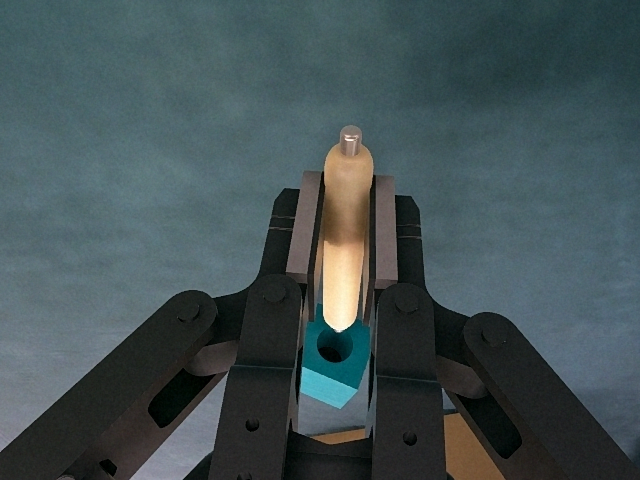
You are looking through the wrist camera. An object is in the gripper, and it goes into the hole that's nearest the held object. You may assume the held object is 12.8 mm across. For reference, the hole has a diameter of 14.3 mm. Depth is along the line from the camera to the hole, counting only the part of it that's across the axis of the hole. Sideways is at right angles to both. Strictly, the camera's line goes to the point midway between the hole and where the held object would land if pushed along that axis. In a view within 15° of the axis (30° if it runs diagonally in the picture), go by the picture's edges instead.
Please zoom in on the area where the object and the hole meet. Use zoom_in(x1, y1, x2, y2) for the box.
zoom_in(260, 270, 390, 400)
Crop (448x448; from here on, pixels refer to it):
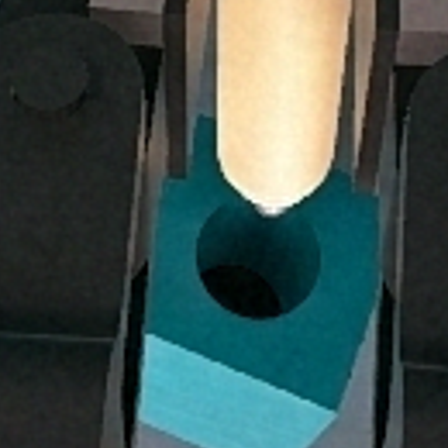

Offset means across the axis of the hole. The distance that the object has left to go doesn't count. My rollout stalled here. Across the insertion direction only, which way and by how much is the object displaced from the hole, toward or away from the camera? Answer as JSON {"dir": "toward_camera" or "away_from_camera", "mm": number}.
{"dir": "away_from_camera", "mm": 5.6}

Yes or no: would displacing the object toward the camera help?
Yes

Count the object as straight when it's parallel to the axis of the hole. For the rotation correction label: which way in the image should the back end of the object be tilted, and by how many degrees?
Right, 9.8°

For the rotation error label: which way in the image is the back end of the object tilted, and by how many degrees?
Left, 9.8°

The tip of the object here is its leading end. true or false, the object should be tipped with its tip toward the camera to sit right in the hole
false
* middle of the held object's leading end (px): [271, 204]
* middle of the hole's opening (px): [258, 256]
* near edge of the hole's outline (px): [232, 313]
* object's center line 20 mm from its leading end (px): [277, 111]
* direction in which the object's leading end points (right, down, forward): [0.00, 0.63, 0.78]
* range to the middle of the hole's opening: 20.2 cm
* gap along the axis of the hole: 1.9 mm
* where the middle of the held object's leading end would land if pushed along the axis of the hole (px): [269, 208]
